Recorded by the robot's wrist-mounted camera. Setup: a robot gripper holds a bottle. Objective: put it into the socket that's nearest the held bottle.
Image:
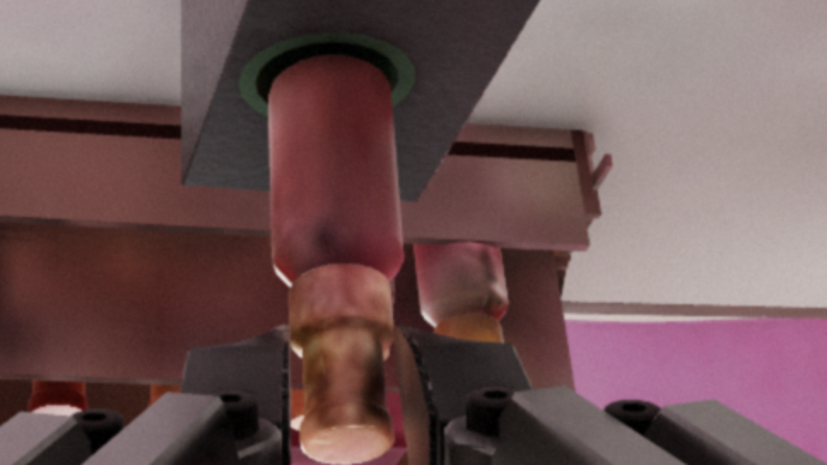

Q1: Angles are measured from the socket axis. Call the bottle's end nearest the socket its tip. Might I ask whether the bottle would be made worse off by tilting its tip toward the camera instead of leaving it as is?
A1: No
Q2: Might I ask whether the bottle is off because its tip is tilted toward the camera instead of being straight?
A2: No
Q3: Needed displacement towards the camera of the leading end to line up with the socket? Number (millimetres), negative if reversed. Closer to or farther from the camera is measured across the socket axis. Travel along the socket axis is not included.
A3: -1.7
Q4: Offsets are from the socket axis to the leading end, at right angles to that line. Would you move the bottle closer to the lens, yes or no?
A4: No
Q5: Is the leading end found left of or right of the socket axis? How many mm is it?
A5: Right, 0.4 mm
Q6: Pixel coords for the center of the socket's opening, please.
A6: (327, 81)
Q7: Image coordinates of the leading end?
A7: (329, 85)
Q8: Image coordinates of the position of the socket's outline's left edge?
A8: (255, 85)
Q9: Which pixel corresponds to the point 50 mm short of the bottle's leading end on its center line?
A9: (346, 390)
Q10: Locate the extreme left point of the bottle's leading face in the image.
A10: (269, 88)
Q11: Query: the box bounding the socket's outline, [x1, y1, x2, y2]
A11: [256, 42, 397, 117]
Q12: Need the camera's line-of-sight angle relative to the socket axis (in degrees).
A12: 58°
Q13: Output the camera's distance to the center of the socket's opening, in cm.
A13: 25.5 cm
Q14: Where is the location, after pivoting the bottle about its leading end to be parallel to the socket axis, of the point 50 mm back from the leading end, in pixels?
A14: (348, 398)
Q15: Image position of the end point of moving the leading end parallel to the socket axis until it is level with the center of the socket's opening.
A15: (329, 75)
